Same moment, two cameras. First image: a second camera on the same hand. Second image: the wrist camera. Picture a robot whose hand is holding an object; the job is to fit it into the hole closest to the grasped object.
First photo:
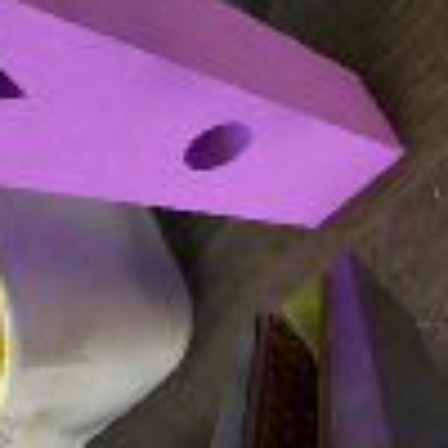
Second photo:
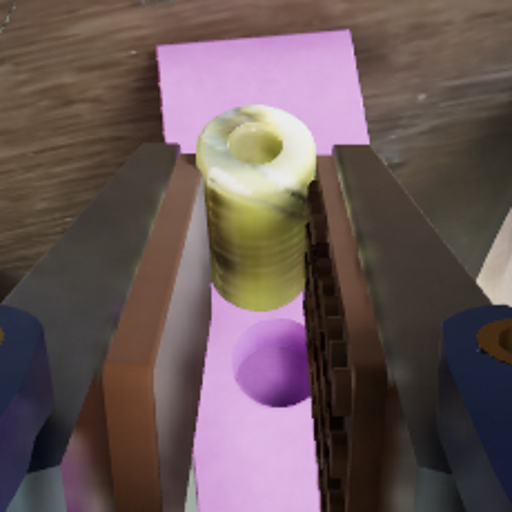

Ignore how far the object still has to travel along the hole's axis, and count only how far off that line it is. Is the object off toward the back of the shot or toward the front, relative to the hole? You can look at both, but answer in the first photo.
Toward the front
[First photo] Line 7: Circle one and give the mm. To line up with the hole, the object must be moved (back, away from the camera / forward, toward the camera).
Back, away from the camera, 2.9 mm
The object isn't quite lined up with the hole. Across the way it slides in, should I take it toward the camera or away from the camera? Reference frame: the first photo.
away
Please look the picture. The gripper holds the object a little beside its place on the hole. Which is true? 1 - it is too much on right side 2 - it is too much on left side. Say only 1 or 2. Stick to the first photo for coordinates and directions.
1
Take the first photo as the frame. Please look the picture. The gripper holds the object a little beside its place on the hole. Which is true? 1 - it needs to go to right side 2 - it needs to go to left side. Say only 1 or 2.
2
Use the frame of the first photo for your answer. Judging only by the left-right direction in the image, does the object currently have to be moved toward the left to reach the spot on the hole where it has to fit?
Yes
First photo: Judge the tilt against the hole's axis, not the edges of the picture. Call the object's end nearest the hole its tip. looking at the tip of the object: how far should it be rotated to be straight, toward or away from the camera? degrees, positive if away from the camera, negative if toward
+9.7°
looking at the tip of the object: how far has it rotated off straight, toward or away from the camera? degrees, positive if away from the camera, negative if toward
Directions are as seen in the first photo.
-9.7°
